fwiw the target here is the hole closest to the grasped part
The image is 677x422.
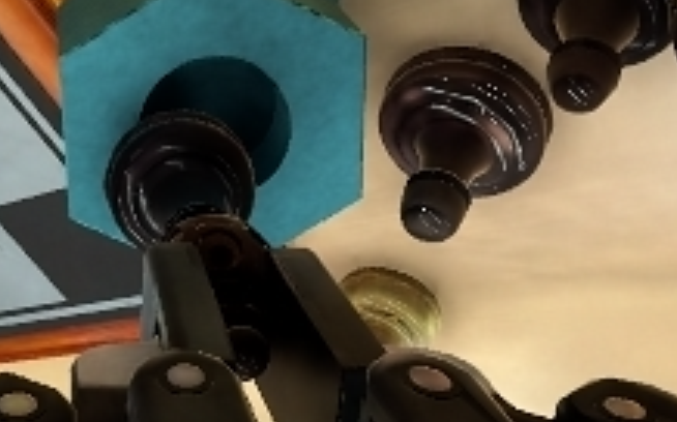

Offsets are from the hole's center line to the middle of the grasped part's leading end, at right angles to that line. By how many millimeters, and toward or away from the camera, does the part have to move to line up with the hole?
6.0 mm toward the camera.

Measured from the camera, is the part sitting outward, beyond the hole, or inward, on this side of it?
Outward

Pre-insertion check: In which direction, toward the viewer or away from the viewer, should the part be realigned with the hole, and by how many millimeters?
Toward the viewer, 6.0 mm

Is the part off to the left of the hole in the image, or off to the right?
It's off to the left.

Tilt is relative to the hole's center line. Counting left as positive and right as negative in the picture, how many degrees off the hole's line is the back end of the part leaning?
-2°

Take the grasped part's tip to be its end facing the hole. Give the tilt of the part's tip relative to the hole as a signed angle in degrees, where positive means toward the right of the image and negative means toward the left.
-2°

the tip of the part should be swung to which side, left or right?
right
